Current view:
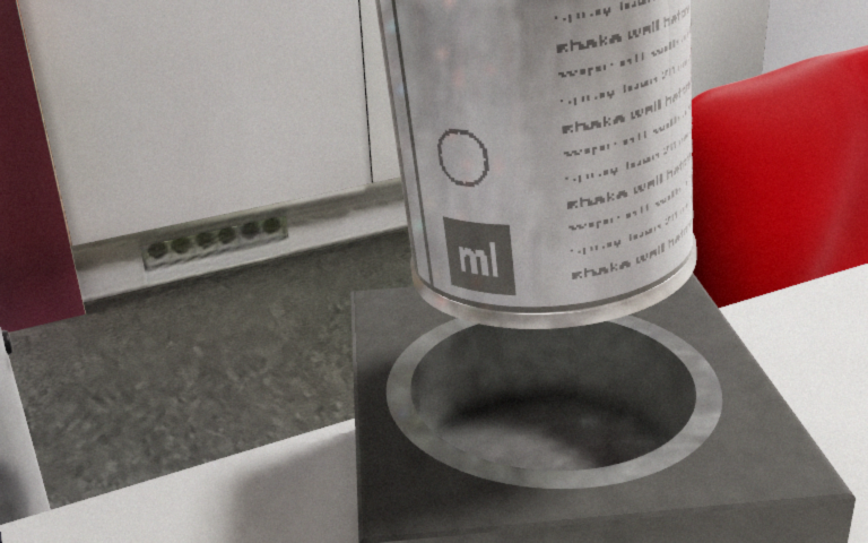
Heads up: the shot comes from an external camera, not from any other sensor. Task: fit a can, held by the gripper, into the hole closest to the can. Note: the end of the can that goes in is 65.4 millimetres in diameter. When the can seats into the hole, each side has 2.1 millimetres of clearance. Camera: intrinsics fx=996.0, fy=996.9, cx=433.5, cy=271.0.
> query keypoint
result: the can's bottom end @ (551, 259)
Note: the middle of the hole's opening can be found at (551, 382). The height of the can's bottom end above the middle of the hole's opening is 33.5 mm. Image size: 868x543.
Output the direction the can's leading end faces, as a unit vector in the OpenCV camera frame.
[0.12, 0.89, 0.43]

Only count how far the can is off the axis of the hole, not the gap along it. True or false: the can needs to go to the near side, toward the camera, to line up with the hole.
True

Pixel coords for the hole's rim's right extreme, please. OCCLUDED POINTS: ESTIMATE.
(695, 386)

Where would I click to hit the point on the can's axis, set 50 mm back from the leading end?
(535, 46)

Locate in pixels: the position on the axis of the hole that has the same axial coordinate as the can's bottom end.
(552, 260)

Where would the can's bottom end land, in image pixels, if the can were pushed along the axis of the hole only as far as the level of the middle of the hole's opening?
(549, 380)

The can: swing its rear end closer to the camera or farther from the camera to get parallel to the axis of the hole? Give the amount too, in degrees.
0°

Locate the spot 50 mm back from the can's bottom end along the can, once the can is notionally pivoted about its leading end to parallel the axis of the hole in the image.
(554, 45)

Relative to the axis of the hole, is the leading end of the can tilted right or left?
right

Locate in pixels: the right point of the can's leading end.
(695, 250)
